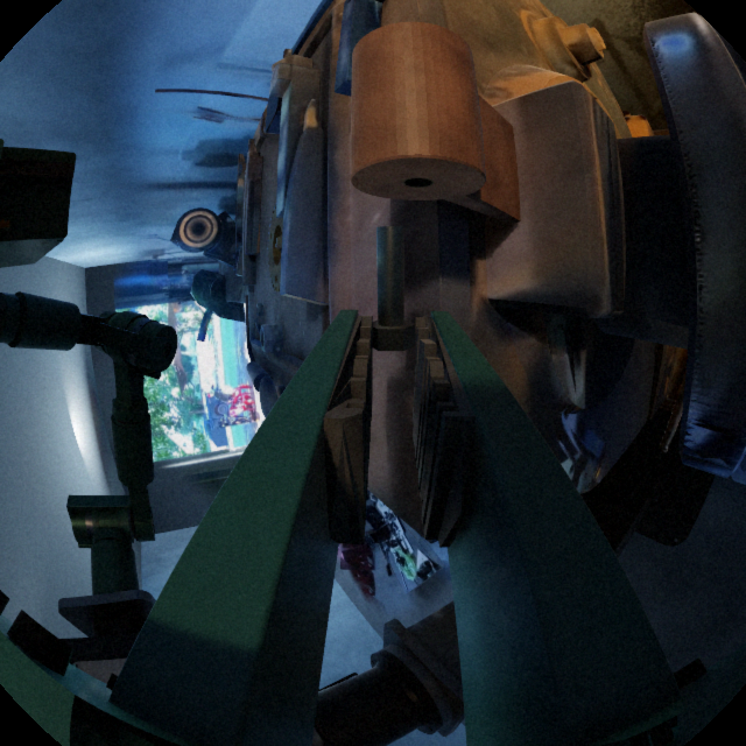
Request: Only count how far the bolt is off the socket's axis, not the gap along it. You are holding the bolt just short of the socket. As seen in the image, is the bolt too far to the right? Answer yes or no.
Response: No
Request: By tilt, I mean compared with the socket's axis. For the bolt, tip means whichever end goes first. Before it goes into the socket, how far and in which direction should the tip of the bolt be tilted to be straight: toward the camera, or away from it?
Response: 9° away from the camera
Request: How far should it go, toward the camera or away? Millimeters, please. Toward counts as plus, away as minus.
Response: -5 mm
